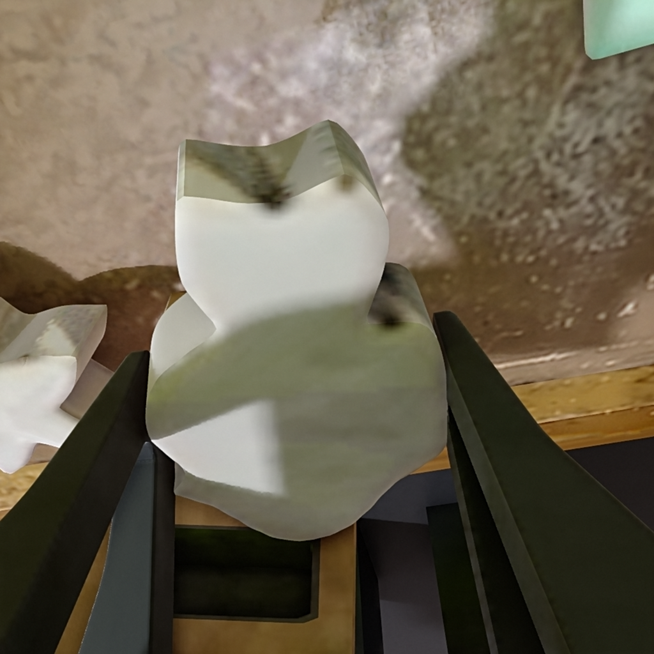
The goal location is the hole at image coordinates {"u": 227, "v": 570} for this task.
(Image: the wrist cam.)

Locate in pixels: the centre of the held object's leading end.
[301, 510]

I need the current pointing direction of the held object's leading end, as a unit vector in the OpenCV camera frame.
[0.01, 0.71, 0.70]

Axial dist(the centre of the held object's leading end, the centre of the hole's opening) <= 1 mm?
yes

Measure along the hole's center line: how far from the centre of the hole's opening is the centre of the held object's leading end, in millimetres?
1 mm

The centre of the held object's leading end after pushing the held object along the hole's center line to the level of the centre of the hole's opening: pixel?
[301, 512]

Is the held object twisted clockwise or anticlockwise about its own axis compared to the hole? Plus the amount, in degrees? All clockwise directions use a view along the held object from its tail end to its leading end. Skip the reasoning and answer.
anticlockwise, 8°

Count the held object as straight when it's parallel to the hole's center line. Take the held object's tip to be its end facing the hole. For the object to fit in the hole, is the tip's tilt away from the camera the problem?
Yes

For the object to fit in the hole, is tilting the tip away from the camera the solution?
No

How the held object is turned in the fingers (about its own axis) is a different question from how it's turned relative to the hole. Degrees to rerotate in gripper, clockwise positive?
+3°

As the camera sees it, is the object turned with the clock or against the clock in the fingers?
against

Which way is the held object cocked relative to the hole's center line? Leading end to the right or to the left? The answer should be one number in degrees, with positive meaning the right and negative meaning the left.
1

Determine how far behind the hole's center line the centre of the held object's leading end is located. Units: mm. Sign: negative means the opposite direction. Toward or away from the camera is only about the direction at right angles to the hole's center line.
10

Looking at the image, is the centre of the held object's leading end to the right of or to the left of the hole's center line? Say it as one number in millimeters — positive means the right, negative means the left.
16

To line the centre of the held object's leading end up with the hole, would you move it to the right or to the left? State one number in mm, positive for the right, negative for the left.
-16
